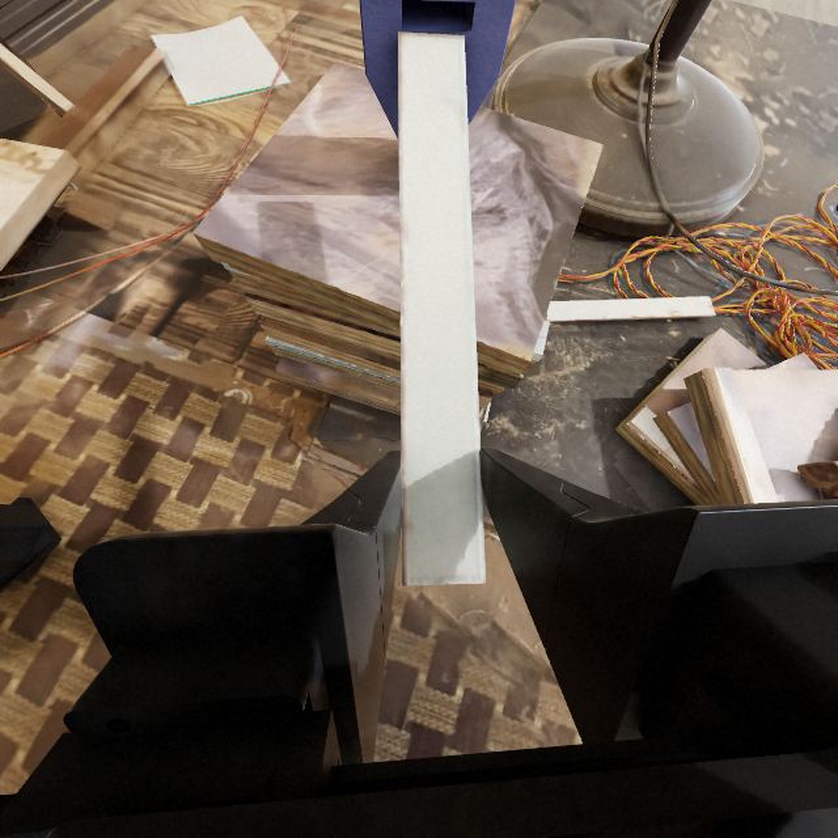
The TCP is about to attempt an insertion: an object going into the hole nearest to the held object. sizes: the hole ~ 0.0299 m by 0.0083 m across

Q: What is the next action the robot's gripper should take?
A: Swing the object's tail end 7.0° right and 8.9° closer to the camera, pivoting on its leading end. Move the object 4.8 mm right and 3.2 mm closer to the camera. Then guide it straight in.
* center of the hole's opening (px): x=437, y=16
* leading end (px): x=430, y=42
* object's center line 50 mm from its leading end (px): x=433, y=147

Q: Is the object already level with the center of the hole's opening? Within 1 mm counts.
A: no
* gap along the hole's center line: 7.2 mm
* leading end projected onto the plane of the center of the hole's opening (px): x=429, y=32
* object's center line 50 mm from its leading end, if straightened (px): x=444, y=121
